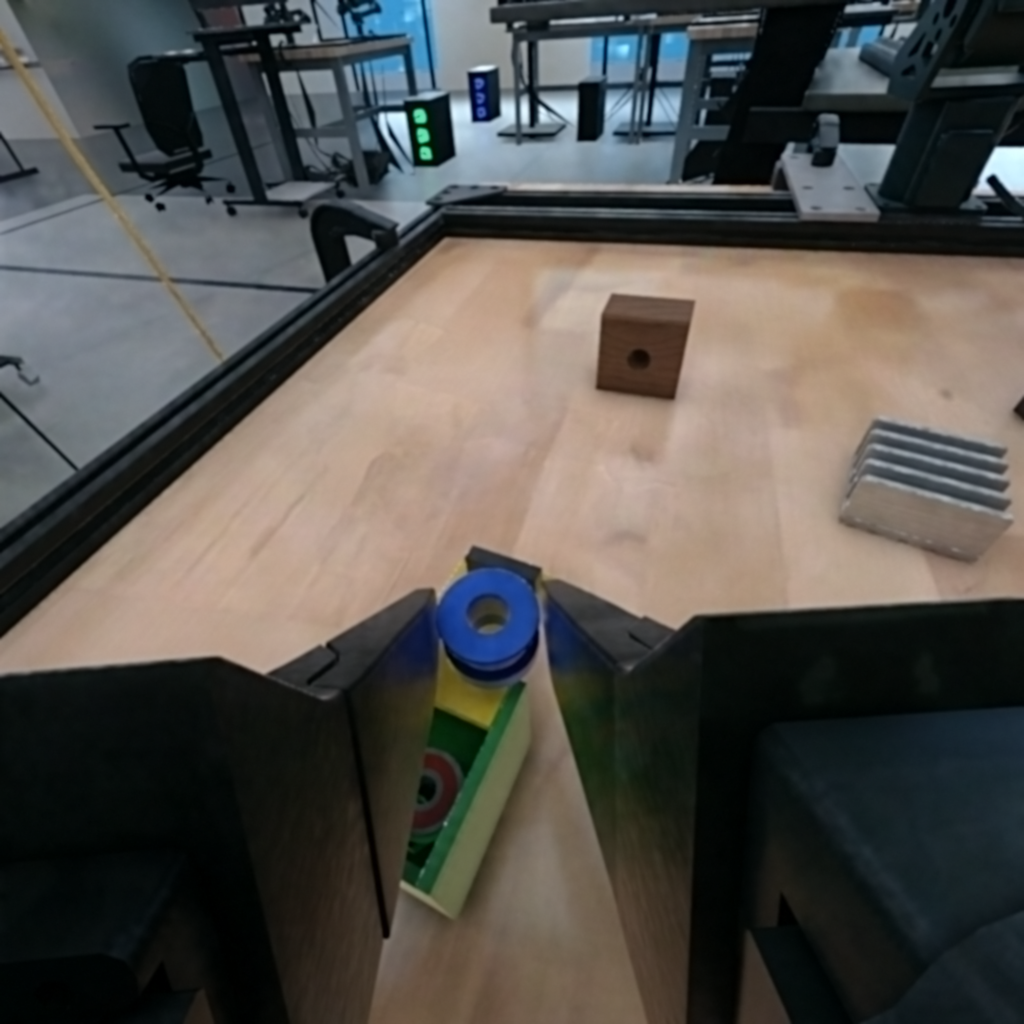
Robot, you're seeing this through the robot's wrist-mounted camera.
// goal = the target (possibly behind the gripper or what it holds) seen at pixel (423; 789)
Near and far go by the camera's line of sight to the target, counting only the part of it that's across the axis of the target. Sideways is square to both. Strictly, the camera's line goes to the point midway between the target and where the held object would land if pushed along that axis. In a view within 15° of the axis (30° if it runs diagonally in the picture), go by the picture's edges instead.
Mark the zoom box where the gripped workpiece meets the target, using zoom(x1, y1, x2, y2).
zoom(350, 600, 690, 940)
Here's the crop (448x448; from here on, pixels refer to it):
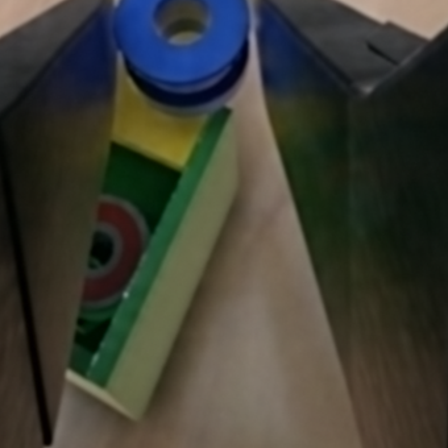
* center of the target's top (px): (96, 249)
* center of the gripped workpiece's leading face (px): (188, 56)
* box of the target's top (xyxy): [42, 193, 150, 312]
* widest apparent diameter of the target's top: 121 px
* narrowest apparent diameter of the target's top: 104 px
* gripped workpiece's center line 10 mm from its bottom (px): (183, 28)
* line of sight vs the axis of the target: 20°
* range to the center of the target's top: 13.4 cm
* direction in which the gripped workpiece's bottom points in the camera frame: [0.04, 0.62, 0.79]
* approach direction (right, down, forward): [0.05, 0.70, 0.71]
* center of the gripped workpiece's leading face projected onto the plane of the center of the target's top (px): (201, 138)
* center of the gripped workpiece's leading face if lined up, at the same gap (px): (57, 181)
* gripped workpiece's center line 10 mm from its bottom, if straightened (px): (182, 22)
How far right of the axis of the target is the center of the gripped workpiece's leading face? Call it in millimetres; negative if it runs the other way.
24
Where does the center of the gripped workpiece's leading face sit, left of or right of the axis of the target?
right
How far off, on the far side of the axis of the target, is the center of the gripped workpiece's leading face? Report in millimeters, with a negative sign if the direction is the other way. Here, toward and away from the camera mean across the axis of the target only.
11
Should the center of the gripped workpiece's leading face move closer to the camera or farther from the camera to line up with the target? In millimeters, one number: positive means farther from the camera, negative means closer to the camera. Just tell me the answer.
-11
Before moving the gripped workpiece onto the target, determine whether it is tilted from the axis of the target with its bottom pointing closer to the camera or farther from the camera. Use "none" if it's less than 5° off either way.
farther
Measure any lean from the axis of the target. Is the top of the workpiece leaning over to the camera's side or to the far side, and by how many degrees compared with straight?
To the camera's side, 6 degrees.
